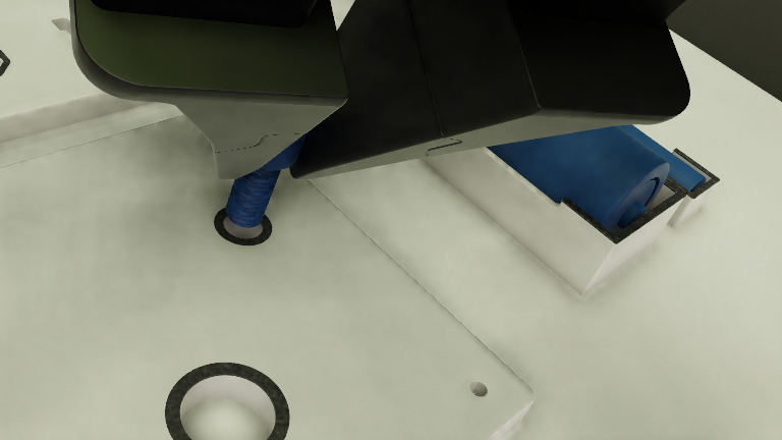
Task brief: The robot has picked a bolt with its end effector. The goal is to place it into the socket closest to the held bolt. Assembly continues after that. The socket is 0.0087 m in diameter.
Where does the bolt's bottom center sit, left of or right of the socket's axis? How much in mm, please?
left, 0.4 mm
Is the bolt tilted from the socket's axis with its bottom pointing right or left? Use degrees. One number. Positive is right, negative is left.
-4
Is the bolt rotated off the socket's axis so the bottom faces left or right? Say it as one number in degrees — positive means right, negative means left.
-4
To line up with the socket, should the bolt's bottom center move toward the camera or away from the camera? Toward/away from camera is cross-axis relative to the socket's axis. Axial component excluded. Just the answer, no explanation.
away
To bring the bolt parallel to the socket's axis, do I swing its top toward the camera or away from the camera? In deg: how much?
away, 6°
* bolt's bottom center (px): [244, 213]
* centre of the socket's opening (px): [243, 224]
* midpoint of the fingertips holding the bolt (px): [255, 161]
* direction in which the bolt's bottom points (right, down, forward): [-0.33, 0.63, 0.70]
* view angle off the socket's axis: 47°
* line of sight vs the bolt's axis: 42°
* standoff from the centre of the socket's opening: 5.6 mm
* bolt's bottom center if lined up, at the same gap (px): [247, 206]
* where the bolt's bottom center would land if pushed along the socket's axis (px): [239, 231]
